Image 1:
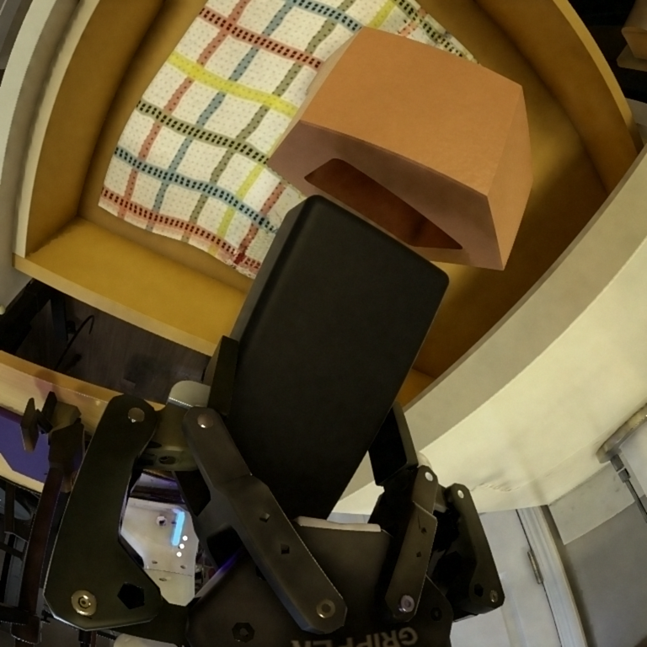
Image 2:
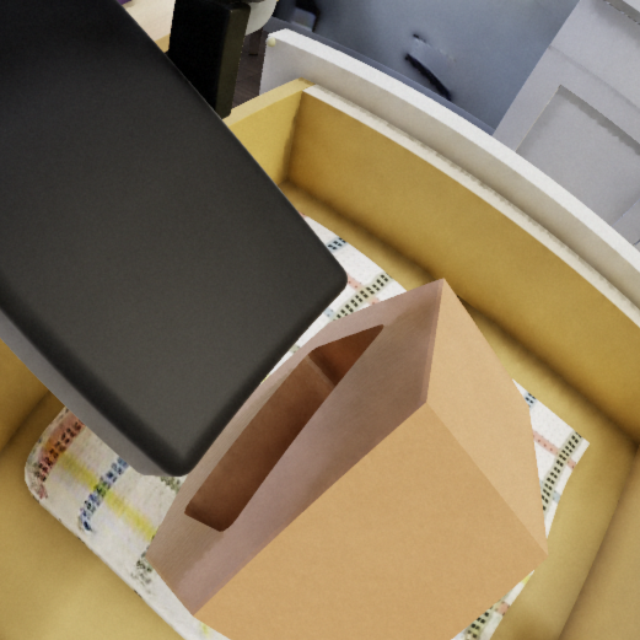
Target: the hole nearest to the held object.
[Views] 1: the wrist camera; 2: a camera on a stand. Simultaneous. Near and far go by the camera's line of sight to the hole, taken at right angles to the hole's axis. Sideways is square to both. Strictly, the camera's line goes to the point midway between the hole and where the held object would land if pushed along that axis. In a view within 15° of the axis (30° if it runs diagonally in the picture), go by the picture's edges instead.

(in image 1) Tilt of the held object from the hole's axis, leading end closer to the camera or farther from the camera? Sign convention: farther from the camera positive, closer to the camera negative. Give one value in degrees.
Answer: 0.9

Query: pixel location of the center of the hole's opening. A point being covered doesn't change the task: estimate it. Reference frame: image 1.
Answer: (382, 210)

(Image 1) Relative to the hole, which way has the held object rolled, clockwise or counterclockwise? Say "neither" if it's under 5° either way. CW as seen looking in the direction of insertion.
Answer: neither

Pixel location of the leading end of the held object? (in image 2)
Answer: (244, 380)

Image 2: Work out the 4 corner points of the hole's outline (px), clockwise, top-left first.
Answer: (311, 349), (389, 321), (225, 534), (181, 512)

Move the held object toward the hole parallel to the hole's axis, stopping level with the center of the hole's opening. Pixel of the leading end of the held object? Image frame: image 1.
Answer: (383, 208)

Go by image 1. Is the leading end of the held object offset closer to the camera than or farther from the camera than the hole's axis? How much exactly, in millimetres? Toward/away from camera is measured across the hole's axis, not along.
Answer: Closer, 2 mm

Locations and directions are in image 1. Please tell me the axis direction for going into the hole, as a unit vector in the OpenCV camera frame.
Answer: [0.43, -0.90, -0.06]

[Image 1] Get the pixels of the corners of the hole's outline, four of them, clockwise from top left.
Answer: (301, 178), (336, 155), (466, 250), (410, 246)

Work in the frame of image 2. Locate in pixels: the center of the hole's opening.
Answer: (276, 419)

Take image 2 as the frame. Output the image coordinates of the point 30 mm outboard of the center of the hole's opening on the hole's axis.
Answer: (206, 349)

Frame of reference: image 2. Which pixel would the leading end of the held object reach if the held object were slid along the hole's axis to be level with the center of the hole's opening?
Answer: (280, 417)

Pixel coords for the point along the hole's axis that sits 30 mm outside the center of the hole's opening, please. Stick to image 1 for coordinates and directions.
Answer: (356, 264)

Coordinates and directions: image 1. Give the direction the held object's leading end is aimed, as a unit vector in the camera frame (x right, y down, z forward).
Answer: [0.42, -0.90, -0.05]

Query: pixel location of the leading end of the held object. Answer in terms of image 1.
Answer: (369, 237)

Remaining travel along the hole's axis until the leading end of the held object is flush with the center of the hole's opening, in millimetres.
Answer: 16 mm

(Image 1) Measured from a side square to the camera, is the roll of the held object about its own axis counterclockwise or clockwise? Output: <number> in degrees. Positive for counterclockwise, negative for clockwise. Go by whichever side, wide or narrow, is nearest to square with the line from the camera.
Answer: -21.8
